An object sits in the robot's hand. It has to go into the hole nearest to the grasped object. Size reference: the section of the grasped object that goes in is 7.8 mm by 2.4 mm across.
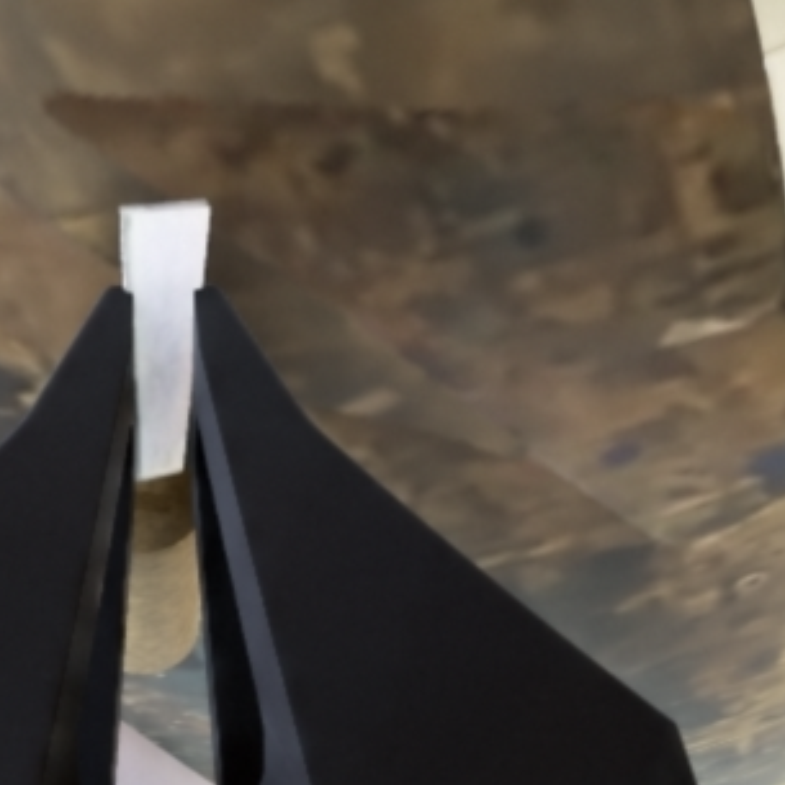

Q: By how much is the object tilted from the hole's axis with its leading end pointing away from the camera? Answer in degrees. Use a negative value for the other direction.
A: -12

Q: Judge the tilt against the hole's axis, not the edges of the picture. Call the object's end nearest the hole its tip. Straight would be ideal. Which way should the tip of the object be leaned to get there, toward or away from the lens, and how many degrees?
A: Away from the lens, 12°

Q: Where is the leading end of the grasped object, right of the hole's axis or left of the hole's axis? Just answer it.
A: right

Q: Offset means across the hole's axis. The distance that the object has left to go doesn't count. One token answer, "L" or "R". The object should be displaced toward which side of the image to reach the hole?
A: L

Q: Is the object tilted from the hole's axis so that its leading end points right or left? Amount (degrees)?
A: left, 1 degree

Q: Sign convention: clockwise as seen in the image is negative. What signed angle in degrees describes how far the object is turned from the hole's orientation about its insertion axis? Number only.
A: 17

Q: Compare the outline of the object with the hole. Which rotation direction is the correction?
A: Clockwise
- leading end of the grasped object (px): (157, 474)
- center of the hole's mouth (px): (138, 500)
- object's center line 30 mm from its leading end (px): (161, 268)
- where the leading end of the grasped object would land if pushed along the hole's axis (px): (157, 499)
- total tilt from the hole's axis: 12 degrees
